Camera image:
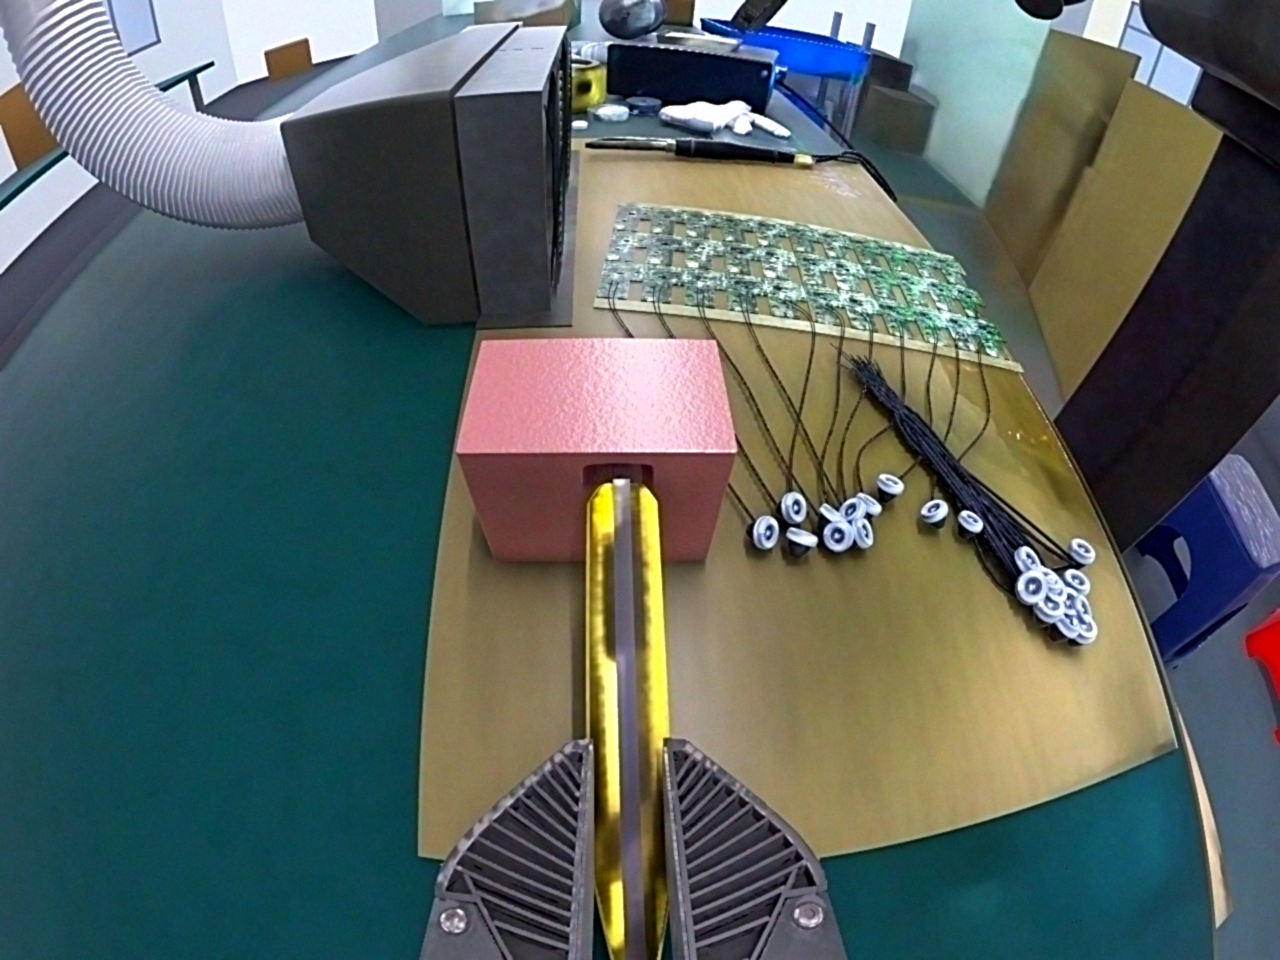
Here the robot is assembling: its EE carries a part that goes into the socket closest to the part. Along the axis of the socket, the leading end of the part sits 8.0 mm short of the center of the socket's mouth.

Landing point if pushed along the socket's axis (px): [621, 467]
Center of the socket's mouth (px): [618, 478]
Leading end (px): [622, 490]
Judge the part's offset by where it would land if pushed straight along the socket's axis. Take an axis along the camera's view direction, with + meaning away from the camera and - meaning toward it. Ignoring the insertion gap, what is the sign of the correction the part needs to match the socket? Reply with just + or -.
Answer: +
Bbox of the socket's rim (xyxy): [580, 463, 655, 492]
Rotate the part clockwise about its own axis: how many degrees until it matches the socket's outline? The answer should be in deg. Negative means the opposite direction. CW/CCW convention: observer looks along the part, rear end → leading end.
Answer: 2.1
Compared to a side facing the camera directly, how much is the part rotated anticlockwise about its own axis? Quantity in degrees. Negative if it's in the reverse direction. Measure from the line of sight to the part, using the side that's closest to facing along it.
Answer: 0.6
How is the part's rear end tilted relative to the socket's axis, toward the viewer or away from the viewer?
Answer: Away
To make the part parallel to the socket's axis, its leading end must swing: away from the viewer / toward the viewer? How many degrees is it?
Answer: Away, 4.3 degrees
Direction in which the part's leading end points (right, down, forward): [-0.03, -0.85, 0.53]
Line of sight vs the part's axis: 58.8 degrees
